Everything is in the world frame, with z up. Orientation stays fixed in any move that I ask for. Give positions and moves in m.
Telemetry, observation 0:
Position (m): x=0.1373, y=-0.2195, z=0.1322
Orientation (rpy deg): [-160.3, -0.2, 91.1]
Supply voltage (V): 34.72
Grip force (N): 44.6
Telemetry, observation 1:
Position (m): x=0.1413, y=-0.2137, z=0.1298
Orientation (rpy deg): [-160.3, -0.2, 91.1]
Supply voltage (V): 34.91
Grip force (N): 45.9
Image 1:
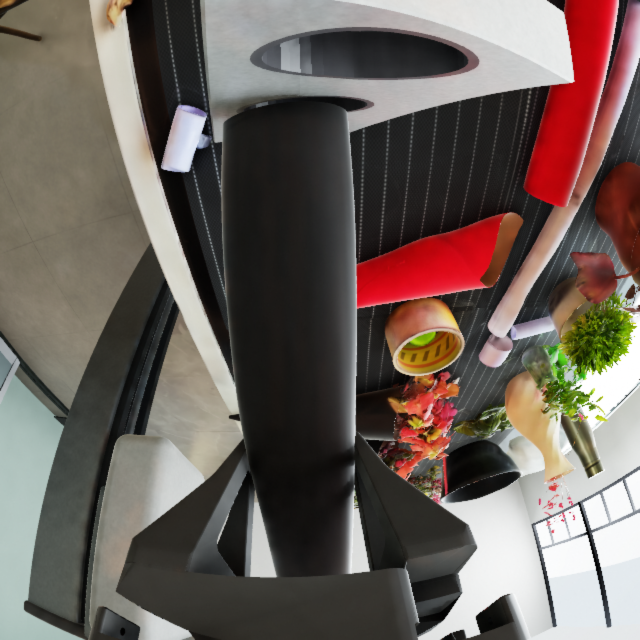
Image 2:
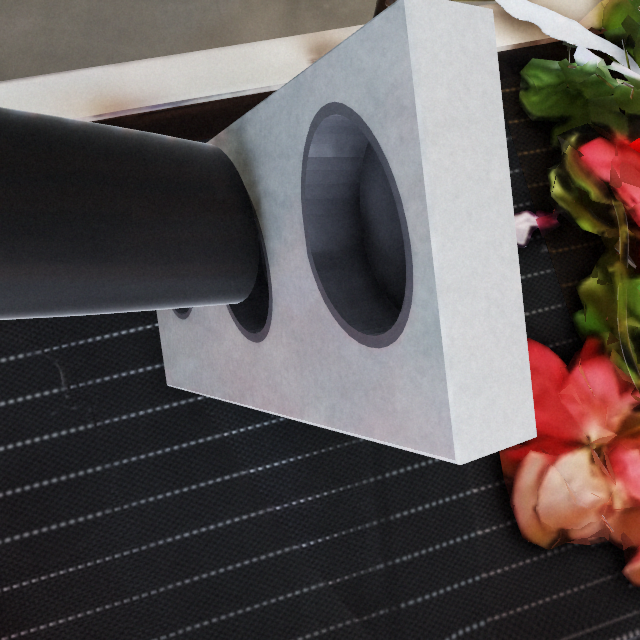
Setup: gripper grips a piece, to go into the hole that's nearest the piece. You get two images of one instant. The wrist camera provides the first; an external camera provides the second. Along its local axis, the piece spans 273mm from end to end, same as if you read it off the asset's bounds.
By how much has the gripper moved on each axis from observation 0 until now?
x=0.0040, y=0.0058, z=-0.0024
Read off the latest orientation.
[-160.3, -0.2, 91.1]
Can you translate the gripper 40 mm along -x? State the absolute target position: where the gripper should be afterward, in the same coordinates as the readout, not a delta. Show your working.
Now at x=0.1413, y=-0.2137, z=0.1298
Move by x=-0.0400, y=0.0000, z=0.0000
x: 0.1413 - 0.0400 = 0.1013
y: -0.2137 + 0.0000 = -0.2137
z: 0.1298 + 0.0000 = 0.1298
Final answer: x=0.1013, y=-0.2137, z=0.1298
